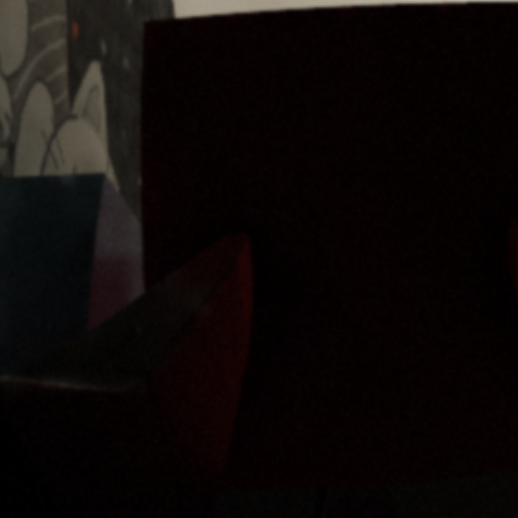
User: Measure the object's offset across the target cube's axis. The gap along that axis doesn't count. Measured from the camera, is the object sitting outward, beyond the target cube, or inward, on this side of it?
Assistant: Inward
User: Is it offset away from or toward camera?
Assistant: Toward
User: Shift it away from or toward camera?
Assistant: Away
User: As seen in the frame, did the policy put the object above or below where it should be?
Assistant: Above
